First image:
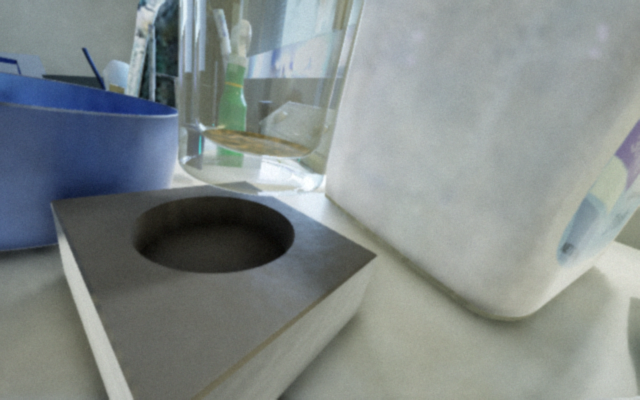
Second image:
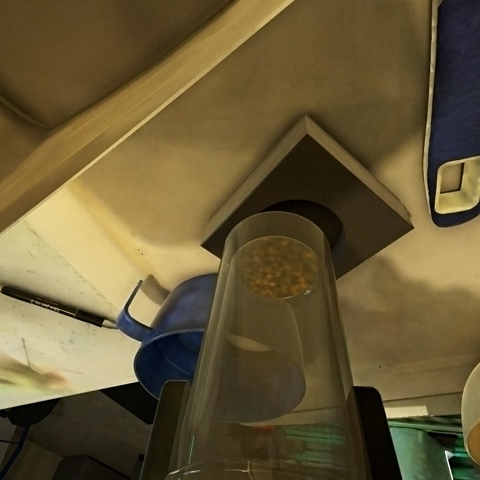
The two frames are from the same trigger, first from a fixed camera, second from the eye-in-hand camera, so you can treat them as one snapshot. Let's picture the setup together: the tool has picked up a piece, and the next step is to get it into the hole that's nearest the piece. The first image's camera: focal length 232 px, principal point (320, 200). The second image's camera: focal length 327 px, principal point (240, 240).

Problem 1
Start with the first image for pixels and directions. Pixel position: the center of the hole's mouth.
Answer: (223, 224)

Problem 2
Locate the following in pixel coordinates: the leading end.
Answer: (256, 172)

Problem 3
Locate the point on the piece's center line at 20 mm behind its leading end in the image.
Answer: (264, 110)

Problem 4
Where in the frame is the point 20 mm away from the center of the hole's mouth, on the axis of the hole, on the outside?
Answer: (228, 165)

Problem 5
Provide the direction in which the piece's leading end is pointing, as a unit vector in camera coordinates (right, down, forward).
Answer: [-0.22, 0.91, 0.35]

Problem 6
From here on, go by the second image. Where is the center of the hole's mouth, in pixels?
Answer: (295, 241)

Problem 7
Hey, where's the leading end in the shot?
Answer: (276, 253)

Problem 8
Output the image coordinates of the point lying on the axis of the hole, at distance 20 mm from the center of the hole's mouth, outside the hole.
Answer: (296, 270)

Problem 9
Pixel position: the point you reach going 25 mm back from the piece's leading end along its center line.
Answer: (274, 296)

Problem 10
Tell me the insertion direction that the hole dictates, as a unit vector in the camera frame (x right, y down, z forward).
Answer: [0.12, -0.61, 0.78]

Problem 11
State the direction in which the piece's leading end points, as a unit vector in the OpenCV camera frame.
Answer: [0.11, -0.61, 0.78]

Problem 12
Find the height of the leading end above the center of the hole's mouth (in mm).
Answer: 17.1

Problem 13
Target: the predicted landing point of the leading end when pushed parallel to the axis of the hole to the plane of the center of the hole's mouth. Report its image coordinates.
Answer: (277, 229)

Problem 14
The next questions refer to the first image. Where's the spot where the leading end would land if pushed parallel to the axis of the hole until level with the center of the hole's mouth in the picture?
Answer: (250, 216)

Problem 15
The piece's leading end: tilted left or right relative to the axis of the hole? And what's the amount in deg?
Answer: 0°

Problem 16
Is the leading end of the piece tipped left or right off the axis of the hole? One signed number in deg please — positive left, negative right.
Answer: 0

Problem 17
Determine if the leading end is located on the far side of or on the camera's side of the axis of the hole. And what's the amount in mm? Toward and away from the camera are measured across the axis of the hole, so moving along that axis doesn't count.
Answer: 7.0 mm to the far side

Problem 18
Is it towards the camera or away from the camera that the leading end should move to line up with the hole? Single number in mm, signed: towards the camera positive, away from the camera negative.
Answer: 7.0

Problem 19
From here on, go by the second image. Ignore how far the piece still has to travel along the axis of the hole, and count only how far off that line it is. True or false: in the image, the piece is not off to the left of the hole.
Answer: False

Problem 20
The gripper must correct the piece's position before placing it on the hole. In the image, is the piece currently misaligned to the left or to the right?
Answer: To the left
